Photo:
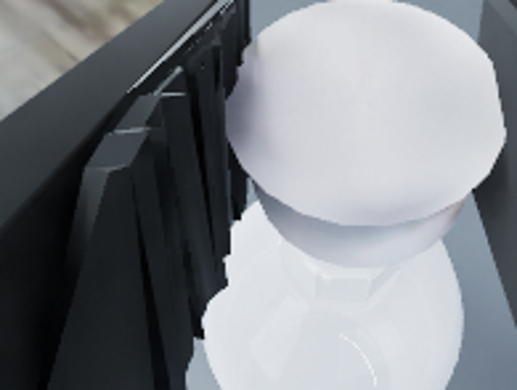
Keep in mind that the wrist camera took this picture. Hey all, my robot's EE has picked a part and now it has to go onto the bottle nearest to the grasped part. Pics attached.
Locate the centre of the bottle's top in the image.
(346, 215)
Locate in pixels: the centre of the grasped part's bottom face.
(359, 162)
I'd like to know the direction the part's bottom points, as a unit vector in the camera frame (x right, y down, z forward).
[0.02, 0.62, 0.79]
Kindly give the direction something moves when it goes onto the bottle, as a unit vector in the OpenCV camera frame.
[-0.04, 0.62, 0.78]
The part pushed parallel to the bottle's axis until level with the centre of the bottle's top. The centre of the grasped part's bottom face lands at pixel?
(345, 242)
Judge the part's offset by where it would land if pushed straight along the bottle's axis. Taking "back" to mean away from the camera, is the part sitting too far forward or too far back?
too far forward
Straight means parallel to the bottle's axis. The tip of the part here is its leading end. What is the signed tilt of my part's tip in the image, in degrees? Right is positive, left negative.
3°
